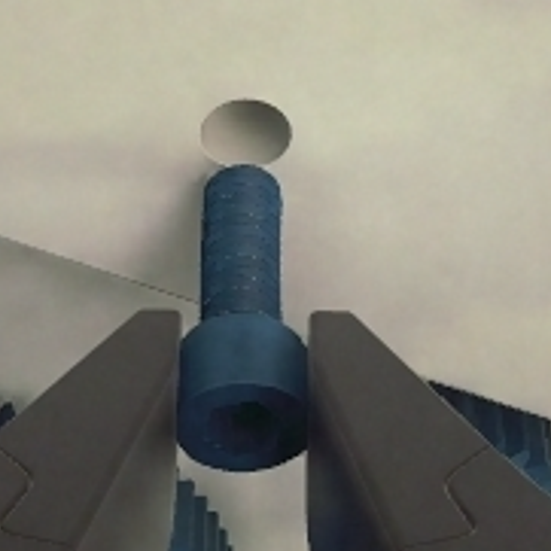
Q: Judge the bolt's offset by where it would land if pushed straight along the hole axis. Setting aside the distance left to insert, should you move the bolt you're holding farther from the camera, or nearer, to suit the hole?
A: Nearer

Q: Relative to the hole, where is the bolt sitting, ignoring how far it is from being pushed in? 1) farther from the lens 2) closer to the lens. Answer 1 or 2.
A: 1

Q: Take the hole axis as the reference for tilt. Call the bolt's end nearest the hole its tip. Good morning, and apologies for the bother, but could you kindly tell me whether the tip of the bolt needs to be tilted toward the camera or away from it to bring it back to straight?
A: Away

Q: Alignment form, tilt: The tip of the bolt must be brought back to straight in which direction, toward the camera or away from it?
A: The tip must be brought back 4.5° away from the camera.
